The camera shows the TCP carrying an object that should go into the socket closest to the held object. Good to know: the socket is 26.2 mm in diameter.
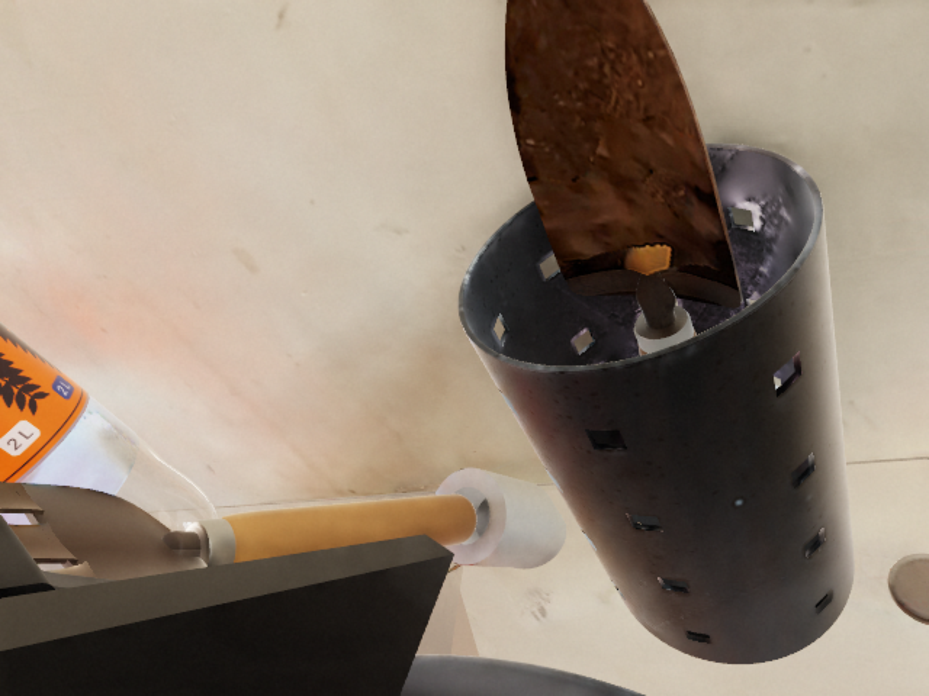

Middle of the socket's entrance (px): x=466, y=515
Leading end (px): x=459, y=518
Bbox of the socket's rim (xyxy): [444, 486, 489, 544]
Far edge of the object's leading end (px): x=441, y=515
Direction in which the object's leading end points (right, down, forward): [0.57, 0.18, 0.80]
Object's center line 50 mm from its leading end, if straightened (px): x=386, y=508
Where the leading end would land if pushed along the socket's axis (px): x=466, y=519
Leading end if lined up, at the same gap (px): x=459, y=514

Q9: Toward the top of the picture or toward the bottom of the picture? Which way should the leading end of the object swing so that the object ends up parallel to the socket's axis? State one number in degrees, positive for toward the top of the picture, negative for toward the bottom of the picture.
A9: -7

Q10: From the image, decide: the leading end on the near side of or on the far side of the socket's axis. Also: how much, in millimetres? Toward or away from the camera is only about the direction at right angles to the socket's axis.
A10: Near side, 0.5 mm

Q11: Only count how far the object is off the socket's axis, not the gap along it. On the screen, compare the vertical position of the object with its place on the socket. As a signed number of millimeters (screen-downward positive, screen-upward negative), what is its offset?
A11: +1.9 mm

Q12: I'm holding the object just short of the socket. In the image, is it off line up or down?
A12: down
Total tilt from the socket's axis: 7 deg
